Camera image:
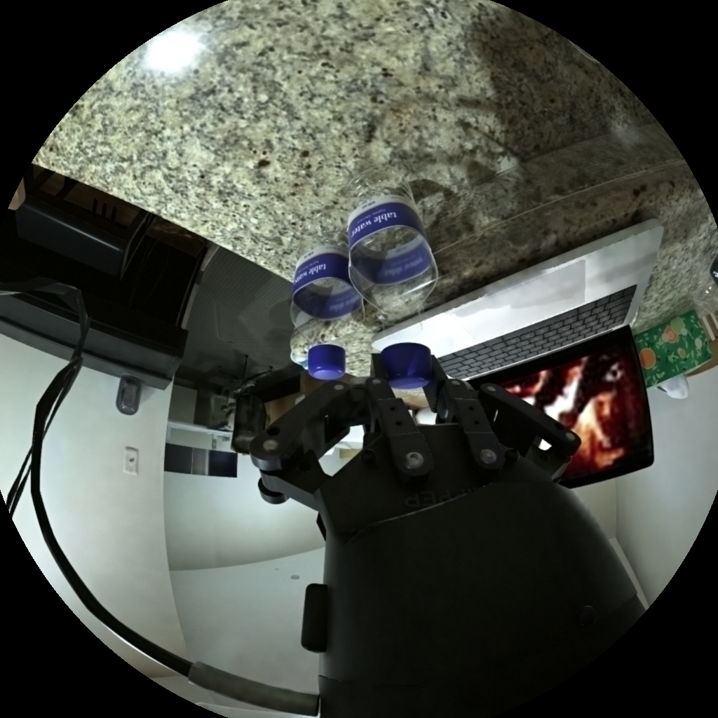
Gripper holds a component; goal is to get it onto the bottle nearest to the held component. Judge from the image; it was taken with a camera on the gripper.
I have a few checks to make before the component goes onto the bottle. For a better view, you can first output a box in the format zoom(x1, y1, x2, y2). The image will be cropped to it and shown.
zoom(350, 300, 450, 400)
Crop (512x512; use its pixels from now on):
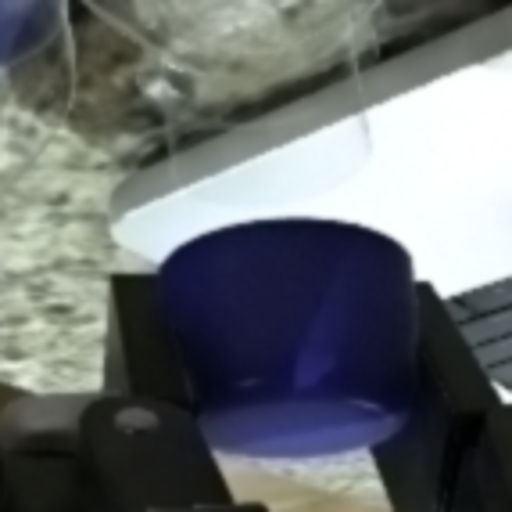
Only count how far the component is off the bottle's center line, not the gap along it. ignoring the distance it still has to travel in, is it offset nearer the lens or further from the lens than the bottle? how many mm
further from the lens, 2.1 mm
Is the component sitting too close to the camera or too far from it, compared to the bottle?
Too far
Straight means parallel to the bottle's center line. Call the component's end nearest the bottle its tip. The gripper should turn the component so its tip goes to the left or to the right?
So the tip goes to the left.
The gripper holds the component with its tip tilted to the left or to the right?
The tip is tilted to the right.
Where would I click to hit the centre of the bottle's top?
(271, 161)
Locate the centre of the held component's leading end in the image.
(285, 272)
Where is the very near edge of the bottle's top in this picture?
(264, 109)
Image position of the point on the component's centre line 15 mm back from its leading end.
(290, 390)
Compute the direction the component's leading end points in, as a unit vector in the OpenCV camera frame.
[0.03, -0.92, 0.38]
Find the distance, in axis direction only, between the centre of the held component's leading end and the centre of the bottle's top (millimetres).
14.2 mm
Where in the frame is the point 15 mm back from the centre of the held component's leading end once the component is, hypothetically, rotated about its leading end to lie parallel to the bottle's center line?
(299, 389)
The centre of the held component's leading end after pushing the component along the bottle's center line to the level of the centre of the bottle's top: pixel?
(272, 169)
